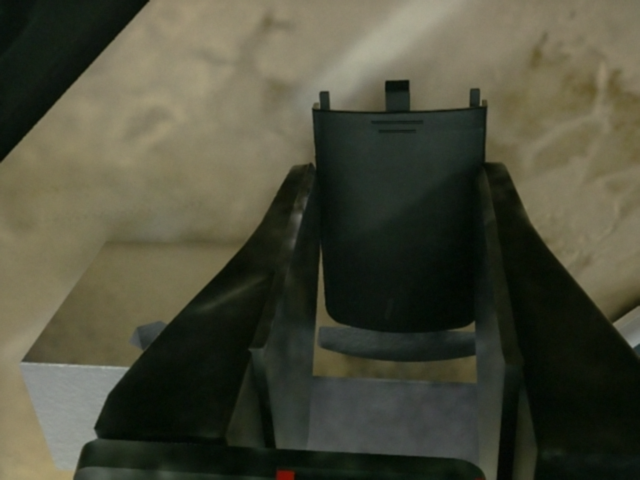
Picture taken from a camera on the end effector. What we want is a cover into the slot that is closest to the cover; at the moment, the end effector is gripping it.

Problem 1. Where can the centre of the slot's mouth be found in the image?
[400, 345]
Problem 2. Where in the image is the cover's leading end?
[401, 326]
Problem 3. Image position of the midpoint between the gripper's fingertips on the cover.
[400, 209]
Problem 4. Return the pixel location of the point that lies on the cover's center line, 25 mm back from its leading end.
[400, 236]
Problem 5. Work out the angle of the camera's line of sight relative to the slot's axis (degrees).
50°
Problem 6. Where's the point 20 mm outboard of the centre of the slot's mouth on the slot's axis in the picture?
[399, 279]
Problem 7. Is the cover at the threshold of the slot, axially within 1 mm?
No
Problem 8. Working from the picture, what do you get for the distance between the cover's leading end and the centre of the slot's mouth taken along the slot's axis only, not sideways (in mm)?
4.6 mm
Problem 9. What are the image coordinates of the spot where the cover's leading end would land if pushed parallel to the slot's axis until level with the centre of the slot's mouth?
[401, 341]
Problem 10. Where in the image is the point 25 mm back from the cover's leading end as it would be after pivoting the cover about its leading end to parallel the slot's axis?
[400, 241]
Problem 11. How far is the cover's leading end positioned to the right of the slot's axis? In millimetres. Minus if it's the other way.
0.4
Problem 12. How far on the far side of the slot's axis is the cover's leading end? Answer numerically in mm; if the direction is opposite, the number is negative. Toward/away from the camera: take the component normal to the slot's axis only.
1.5
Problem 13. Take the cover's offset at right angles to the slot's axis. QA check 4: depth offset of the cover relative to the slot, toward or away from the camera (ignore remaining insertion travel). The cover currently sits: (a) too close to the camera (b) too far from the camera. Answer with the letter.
b
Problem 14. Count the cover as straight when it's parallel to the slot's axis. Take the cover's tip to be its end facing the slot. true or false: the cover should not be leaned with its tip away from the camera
false
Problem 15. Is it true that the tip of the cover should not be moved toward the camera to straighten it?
Yes
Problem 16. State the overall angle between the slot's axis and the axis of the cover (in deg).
6°
